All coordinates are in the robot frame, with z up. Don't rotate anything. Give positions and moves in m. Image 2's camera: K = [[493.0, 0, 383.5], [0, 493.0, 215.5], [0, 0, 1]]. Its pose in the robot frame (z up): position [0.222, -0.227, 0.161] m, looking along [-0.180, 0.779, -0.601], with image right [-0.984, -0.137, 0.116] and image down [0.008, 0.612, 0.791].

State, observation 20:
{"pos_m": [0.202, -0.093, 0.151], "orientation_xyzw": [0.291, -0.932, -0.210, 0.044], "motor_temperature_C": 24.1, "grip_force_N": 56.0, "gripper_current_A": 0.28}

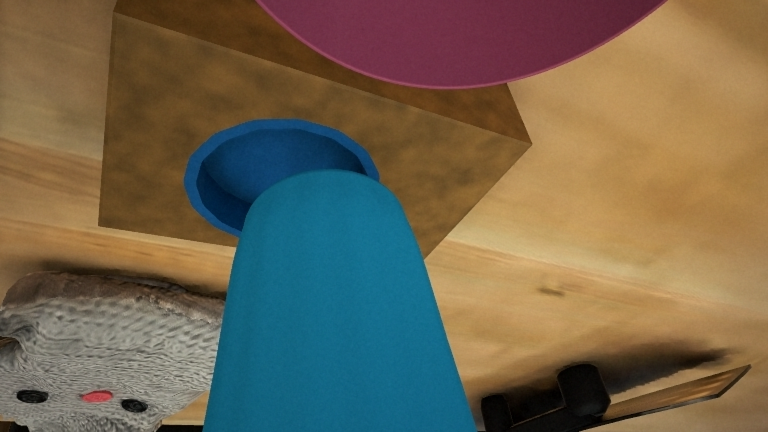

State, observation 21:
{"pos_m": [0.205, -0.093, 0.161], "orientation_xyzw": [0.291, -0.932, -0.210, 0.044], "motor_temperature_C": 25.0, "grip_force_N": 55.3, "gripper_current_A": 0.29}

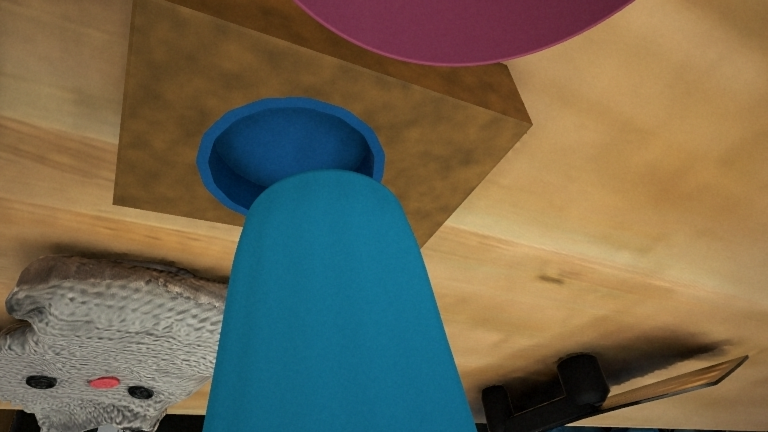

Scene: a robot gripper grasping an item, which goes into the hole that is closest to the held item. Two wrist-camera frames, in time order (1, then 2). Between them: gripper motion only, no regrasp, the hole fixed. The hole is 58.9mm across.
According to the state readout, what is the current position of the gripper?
[0.205, -0.093, 0.161]
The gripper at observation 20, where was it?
[0.202, -0.093, 0.151]
